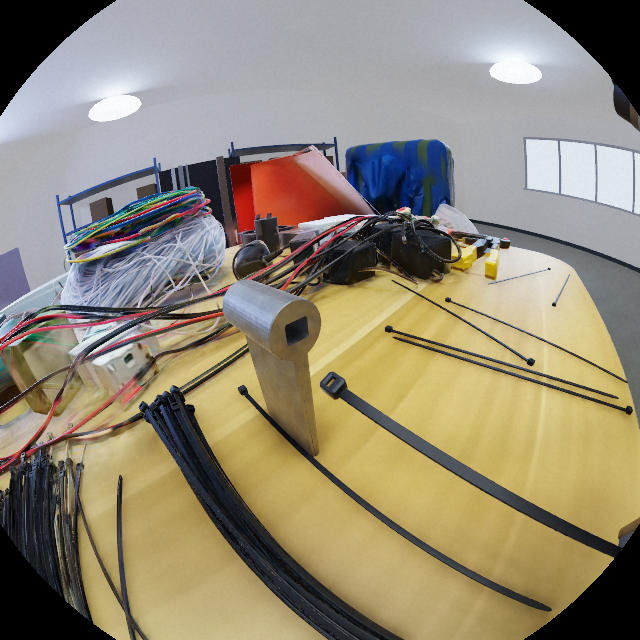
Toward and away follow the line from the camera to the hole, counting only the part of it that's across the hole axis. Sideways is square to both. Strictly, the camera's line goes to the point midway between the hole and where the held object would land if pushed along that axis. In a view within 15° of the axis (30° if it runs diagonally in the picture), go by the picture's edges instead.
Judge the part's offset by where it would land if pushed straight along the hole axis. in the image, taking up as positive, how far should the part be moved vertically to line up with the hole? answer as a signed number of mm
+8.0 mm
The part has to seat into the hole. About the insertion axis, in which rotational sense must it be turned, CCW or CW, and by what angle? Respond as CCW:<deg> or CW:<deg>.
CW:21.1
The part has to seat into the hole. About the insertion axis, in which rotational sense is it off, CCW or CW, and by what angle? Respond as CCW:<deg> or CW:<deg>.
CCW:21.1
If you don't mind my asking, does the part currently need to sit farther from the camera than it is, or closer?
farther
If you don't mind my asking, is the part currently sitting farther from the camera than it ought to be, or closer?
closer
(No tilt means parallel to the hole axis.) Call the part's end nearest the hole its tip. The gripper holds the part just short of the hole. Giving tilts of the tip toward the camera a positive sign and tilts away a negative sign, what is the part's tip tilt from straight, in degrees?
+6.9°
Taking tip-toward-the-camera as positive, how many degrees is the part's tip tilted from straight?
6.9 degrees
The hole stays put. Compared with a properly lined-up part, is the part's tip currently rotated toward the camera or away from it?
The tip is rotated 6.9° toward the camera.
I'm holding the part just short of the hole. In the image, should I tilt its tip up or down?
Down
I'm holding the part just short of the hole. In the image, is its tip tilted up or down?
Up
